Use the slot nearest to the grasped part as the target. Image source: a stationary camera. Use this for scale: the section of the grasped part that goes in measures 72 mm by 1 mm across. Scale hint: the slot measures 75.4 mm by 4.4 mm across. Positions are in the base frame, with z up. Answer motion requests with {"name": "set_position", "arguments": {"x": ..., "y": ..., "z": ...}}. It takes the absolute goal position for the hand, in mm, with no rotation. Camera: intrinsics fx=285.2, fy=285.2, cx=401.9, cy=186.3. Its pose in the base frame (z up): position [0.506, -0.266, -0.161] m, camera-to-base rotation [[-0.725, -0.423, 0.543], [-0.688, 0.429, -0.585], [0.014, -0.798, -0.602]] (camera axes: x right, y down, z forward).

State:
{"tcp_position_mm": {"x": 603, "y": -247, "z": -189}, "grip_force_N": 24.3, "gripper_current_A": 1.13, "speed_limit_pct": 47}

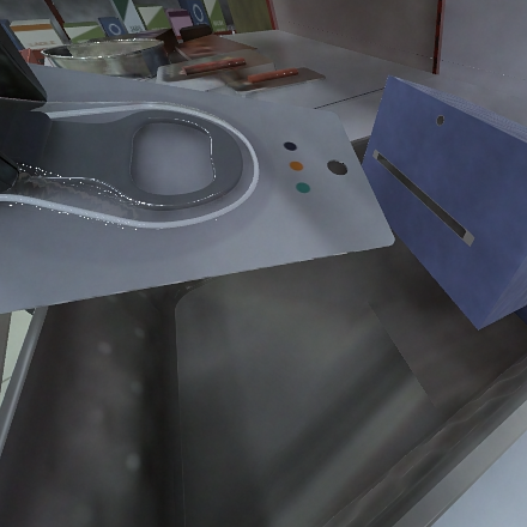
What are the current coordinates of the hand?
{"x": 603, "y": -247, "z": -189}
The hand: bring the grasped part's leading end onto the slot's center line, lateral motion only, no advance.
{"name": "set_position", "arguments": {"x": 606, "y": -244, "z": -199}}
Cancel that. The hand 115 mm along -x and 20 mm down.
{"name": "set_position", "arguments": {"x": 488, "y": -247, "z": -209}}
